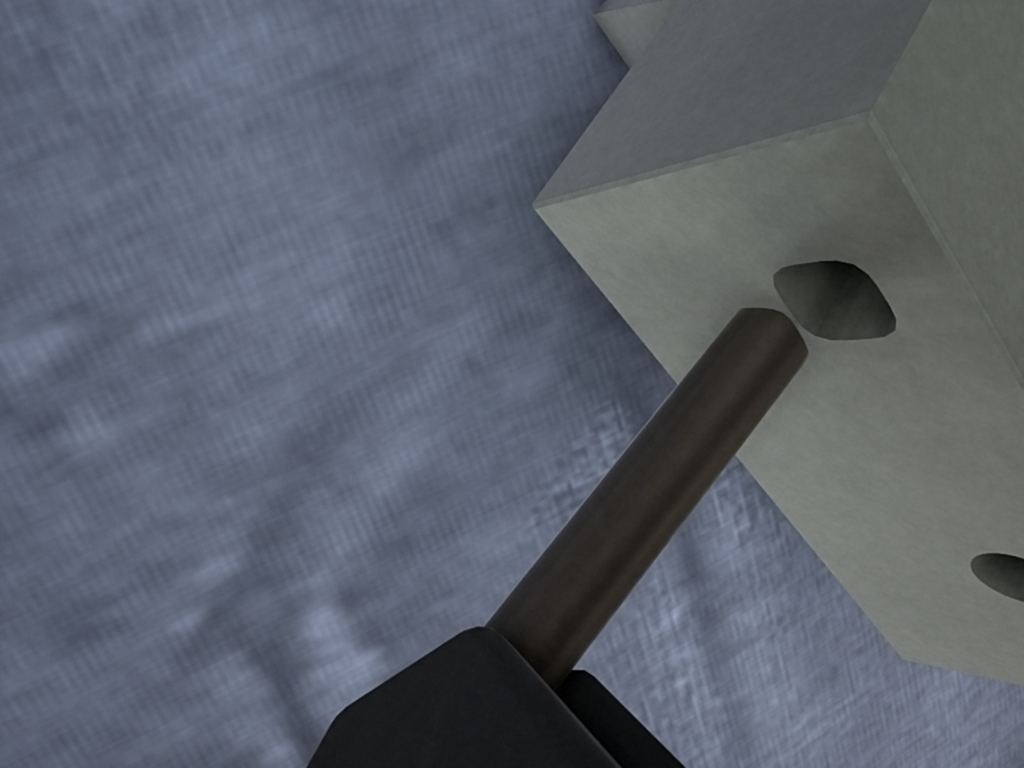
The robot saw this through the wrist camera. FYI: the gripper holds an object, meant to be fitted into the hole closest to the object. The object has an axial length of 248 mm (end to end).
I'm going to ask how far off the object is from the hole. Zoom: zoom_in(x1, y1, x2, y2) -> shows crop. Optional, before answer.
zoom_in(460, 50, 1010, 600)
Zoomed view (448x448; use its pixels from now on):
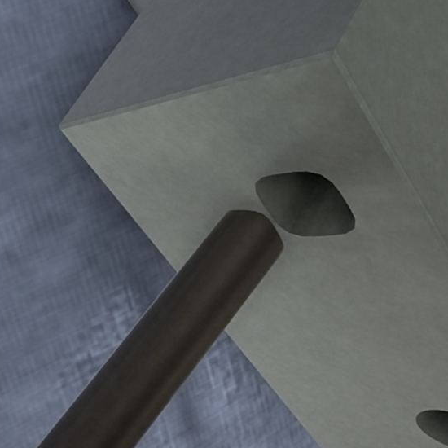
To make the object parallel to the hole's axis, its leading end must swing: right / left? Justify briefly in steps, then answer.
Leading end at (257, 227)
20 mm back along its center line: (148, 367)
If it were straight, that would be at (176, 379)
The difference has a component of 31.1 px left
At about 10.43 px/mm, that's 31.1 / 10.43 = 3.0 mm
Its back end leans asin(3.0 / 20) = 9° that way, so its leading end points right
Answer: Left
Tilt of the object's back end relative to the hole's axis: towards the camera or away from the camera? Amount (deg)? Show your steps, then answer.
If it were straight, the object would be seen about 55° from end-on
It's seen about 59° from end-on
Its back end leans 59 - 55 = 4° away from the camera, so its leading end points towards the camera
Answer: Away, 4°
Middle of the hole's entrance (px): (304, 205)
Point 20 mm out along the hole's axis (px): (229, 352)
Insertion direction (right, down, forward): [0.51, -0.76, 0.41]
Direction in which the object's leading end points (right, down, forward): [0.63, -0.71, 0.32]
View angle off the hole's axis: 52°
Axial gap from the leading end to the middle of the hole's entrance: 5.4 mm
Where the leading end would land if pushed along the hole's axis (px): (277, 190)
